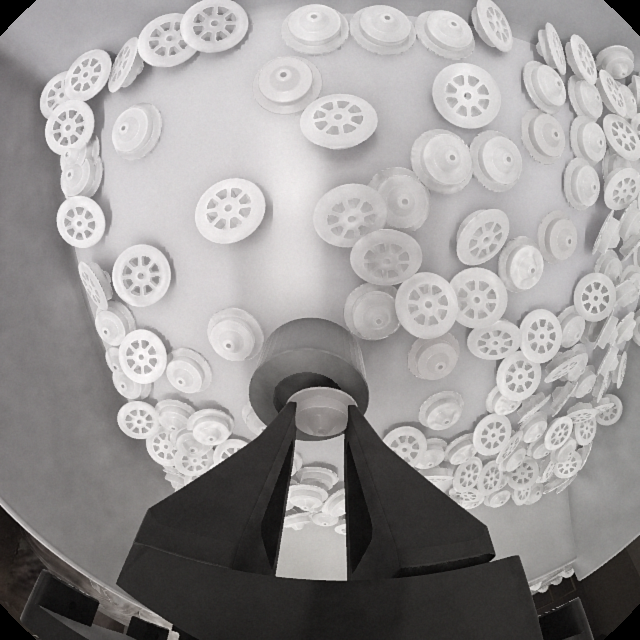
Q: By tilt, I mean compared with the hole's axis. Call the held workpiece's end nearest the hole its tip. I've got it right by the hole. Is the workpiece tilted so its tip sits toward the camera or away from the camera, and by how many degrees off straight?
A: Tip toward the camera, 12.3°
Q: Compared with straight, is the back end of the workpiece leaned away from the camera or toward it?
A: Away from the camera
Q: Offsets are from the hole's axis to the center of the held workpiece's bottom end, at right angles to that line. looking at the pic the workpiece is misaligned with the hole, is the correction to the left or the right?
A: to the left
